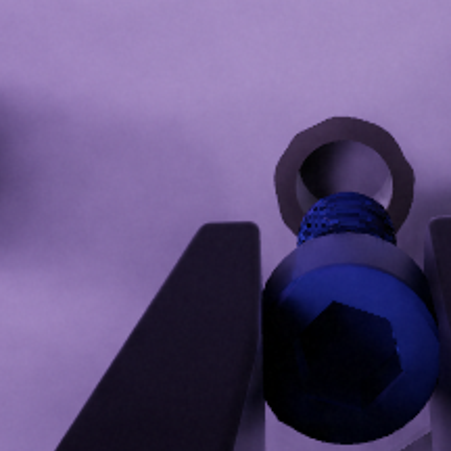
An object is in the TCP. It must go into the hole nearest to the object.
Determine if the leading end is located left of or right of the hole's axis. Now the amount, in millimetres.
Right, 0.2 mm

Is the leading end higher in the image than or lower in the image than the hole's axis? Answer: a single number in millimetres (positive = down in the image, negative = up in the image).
1.7

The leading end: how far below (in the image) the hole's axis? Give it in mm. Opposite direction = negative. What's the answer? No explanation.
1.7

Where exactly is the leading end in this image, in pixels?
[346, 236]

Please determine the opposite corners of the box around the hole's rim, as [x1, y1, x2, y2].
[296, 140, 392, 234]

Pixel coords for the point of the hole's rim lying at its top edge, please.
[343, 139]

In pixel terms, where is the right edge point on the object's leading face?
[395, 235]

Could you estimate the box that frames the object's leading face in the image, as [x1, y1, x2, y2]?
[298, 188, 395, 283]

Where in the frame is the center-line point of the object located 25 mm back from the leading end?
[347, 332]

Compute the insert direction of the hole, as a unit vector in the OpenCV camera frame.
[-0.03, -0.18, 0.98]

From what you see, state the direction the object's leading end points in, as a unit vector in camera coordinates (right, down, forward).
[-0.03, -0.17, 0.98]

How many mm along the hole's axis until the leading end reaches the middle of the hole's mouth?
Hard to tell when looking along the axis: about 8 to 22 mm. A side view would settle it.

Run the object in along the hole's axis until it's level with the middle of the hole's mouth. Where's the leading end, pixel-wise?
[346, 205]
